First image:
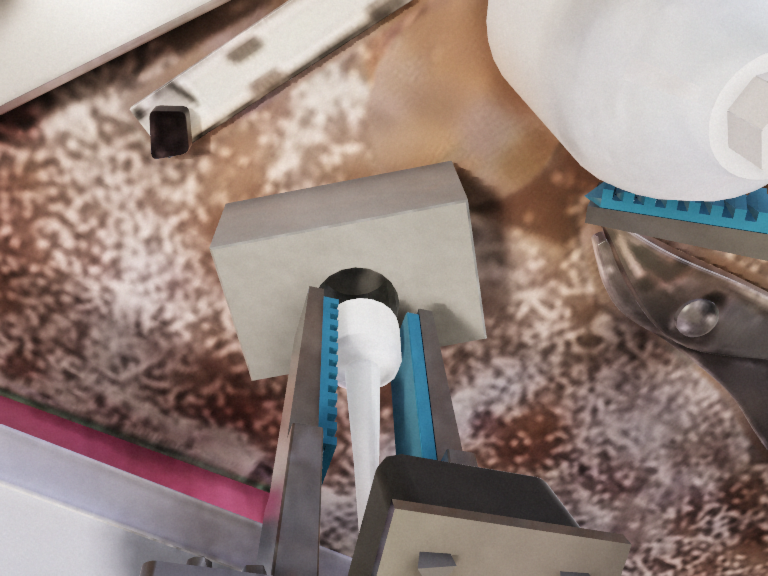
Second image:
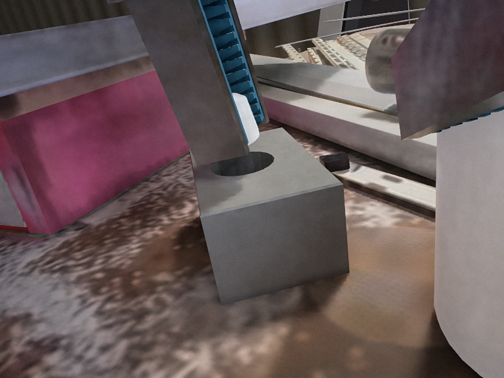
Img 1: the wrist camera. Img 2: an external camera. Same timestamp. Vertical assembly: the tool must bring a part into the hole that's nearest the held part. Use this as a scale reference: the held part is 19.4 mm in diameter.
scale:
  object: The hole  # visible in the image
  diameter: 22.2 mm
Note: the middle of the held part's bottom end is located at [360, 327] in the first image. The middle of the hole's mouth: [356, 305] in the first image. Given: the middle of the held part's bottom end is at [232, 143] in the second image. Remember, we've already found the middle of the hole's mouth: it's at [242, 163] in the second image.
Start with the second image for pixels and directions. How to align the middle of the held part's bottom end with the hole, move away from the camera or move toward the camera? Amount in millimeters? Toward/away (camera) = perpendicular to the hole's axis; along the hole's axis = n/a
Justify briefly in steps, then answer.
The second image: leading end at [232, 143], hole at [242, 163]
The first image: leading end at [360, 327], hole at [356, 305]
Let g be the gap along the axis, d the offset away from the second image's camera, and s the offset to the right in the second image
s ≈ -2.0 mm
In the second image it looks 7.1 mm out along the axis: 0.94 g + 0.35 d = 7.1
In the first image it looks 0.8 mm across the axis (right is positive): -1.0 d - 0.06 s = 0.8
Solving: g = 7.8 mm, d = -0.7 mm
Final answer: Away, 0.7 mm

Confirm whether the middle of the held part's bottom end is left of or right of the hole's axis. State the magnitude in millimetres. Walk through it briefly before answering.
Leading end at [232, 143], hole at [242, 163]
Gap along the axis ≈ 7.8 mm
Pushed straight in, it lands at [236, 164]
Its miss has a component of 5.8 px left
Scale that way ≈ 2.89 px/mm
Offset = 5.8 / 2.89 = 2.0 mm
Final answer: Left, 2.0 mm

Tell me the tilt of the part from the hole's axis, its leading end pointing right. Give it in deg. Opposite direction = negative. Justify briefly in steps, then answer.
Leading end at [232, 143]
10 mm back along its center line: [222, 115]
If it were straight, that would be at [227, 114]
The difference has a component of 5.4 px left
At about 3.06 px/mm, that's 5.4 / 3.06 = 1.8 mm
Its back end leans asin(1.8 / 10) = 10° that way, so its leading end points right
Final answer: 10
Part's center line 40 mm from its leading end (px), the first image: [366, 451]
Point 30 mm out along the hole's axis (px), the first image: [359, 370]
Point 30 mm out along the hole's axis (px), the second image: [226, 75]
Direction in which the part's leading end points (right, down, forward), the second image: [0.33, 0.86, 0.40]
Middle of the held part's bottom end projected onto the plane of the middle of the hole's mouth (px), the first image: [359, 312]
